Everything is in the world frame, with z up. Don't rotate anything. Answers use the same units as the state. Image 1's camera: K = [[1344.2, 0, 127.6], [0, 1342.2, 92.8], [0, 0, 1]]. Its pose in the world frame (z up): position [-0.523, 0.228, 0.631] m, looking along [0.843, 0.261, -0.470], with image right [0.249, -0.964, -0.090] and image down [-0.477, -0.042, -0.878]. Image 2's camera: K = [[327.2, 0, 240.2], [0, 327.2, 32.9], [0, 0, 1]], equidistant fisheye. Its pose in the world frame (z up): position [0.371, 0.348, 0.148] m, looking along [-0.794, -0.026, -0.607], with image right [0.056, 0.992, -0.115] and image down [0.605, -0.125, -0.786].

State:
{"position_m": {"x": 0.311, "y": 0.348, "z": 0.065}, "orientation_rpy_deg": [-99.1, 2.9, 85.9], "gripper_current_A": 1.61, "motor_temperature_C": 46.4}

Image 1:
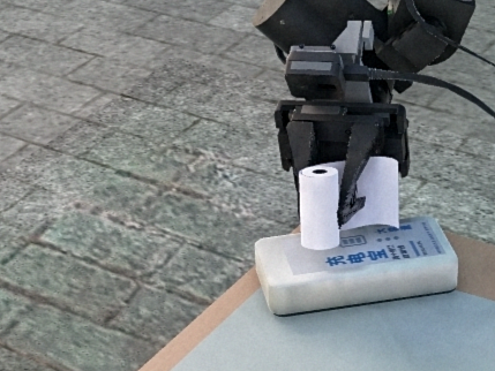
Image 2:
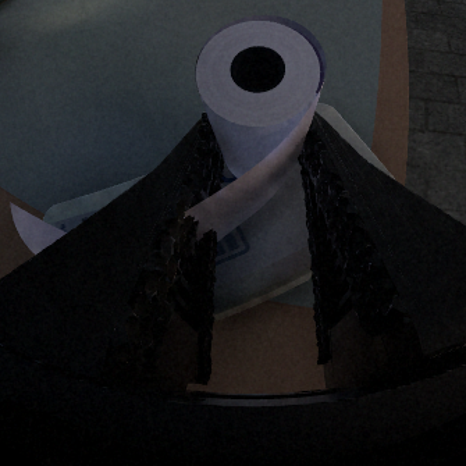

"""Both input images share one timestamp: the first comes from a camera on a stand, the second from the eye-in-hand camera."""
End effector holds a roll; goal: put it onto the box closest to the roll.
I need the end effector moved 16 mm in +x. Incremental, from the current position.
{"x": 0.016, "y": 0.000, "z": 0.000}
